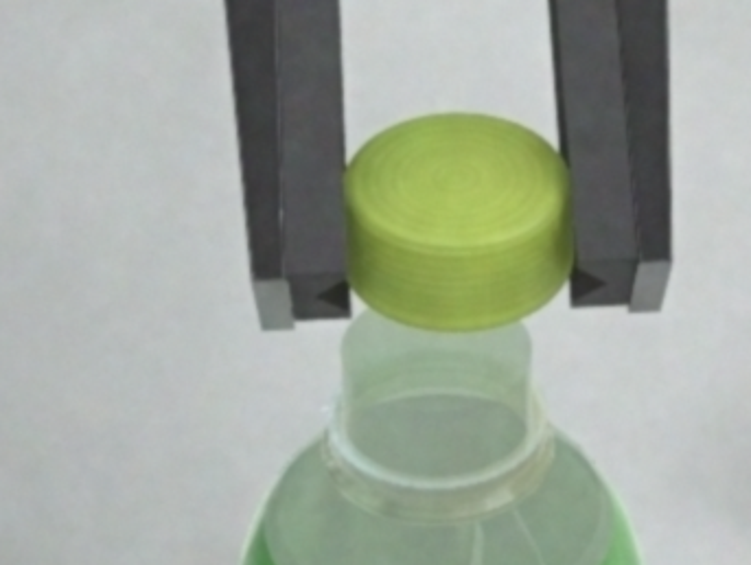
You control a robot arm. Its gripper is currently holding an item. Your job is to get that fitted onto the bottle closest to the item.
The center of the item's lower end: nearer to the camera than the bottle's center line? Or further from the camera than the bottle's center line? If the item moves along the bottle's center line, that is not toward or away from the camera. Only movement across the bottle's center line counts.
Further
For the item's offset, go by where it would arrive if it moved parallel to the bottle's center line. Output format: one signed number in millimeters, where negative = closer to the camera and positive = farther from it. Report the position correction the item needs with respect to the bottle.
-2
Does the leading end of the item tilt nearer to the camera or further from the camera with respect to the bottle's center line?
Further
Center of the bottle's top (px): (436, 348)
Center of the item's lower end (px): (457, 254)
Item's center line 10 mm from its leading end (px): (456, 195)
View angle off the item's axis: 50°
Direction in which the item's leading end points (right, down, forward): [0.01, 0.81, 0.59]
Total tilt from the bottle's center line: 3°
